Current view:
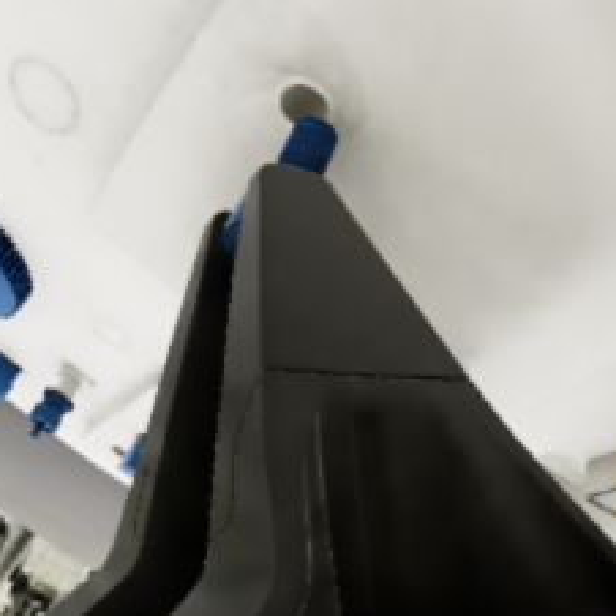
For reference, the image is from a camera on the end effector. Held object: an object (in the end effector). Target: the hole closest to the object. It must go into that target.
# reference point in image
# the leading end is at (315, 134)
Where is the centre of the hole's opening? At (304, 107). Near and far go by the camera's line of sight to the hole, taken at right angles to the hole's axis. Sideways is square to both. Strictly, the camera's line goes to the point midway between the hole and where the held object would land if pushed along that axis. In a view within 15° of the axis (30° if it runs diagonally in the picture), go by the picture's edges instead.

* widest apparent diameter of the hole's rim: 52 px
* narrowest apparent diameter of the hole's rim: 39 px
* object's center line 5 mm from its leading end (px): (307, 152)
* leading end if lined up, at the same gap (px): (301, 112)
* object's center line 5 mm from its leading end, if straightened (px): (305, 151)

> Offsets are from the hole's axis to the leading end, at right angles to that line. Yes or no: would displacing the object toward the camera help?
Yes

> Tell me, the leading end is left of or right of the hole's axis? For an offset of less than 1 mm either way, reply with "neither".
right

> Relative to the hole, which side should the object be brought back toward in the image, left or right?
Left

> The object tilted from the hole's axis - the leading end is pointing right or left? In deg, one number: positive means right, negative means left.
-4.7

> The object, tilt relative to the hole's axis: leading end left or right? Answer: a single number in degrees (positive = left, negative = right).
4.7
